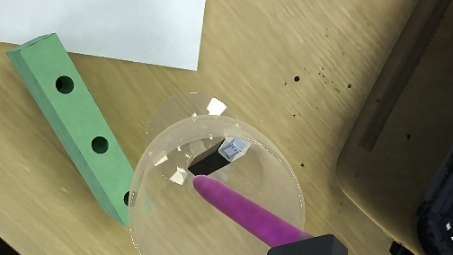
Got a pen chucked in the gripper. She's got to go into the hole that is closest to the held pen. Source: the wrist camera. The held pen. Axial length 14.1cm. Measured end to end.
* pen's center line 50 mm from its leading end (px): (252, 216)
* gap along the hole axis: 144.5 mm
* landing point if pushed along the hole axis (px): (92, 139)
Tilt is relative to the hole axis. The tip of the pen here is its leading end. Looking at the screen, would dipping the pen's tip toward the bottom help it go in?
Yes
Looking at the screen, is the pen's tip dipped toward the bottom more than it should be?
No
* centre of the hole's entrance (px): (100, 145)
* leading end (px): (195, 179)
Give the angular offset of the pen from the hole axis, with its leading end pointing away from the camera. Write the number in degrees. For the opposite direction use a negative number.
2
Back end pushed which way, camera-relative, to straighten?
Away from the camera.
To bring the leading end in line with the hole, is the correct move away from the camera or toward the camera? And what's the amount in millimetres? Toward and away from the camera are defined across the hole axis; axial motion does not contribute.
away, 5.9 mm
